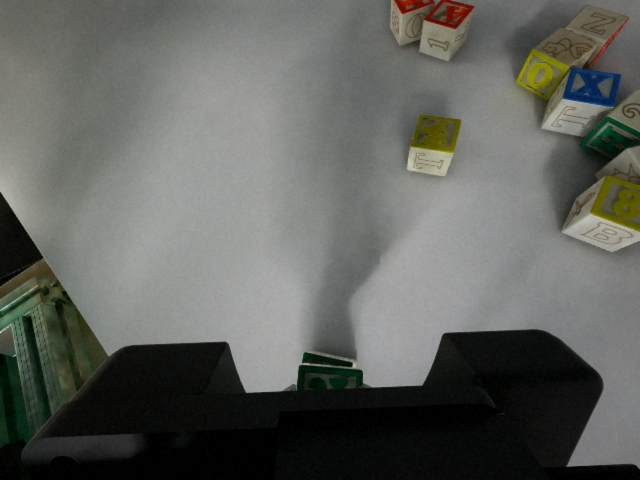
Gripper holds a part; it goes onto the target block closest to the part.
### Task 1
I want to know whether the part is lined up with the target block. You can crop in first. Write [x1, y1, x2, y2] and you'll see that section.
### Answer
[250, 330, 400, 480]
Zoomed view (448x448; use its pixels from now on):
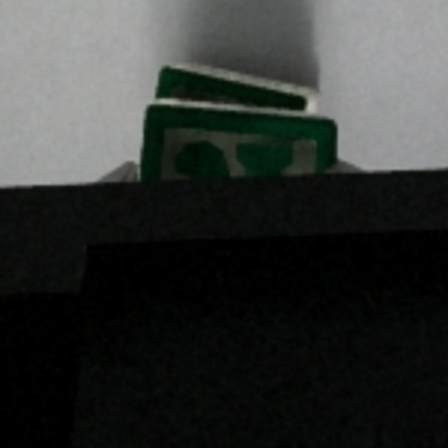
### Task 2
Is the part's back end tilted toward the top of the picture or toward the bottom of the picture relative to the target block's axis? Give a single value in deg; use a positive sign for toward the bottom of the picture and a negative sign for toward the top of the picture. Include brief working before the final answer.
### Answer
Leading end at (229, 194)
10 mm back along its center line: (231, 202)
If it were straight, that would be at (220, 203)
The difference has a component of 1.2 px toward the top of the picture
At about 6.62 px/mm, that's 1.2 / 6.62 = 0.2 mm
Its back end leans asin(0.2 / 10) = 1° that way, so its leading end points toward the bottom of the picture
Answer: -1
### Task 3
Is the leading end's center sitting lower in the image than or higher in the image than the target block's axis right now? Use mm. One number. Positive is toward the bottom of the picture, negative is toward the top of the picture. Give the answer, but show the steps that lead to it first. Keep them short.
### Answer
Leading end at (229, 194), target block at (218, 163)
Gap along the axis ≈ 5.2 mm
Pushed straight on, it lands at (234, 190)
Its miss has a component of 26.9 px toward the bottom of the picture
Scale that way ≈ 5.95 px/mm
Offset = 26.9 / 5.95 = 4.5 mm
Answer: 4.5
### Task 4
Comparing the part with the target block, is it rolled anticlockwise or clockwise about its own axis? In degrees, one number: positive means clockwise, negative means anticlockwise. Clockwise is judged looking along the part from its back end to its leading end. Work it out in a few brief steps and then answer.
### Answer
Across its leading end, its midline runs from (146, 186) to (313, 202)
Matched to the target block, that would run from (148, 176) to (312, 212)
So it's rolled about 6° anticlockwise
Answer: -6
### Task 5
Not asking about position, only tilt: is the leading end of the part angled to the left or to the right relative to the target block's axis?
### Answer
left
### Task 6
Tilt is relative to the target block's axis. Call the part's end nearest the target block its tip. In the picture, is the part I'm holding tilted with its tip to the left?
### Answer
Yes
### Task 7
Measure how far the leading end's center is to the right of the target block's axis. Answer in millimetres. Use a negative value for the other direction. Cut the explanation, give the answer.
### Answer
3.0
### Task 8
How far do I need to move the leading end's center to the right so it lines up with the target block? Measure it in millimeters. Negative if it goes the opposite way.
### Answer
-3.0
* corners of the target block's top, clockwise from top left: (159, 63), (309, 96), (284, 273), (126, 231)
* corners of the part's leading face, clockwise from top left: (155, 97), (316, 112), (310, 299), (137, 282)
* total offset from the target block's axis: 5.4 mm
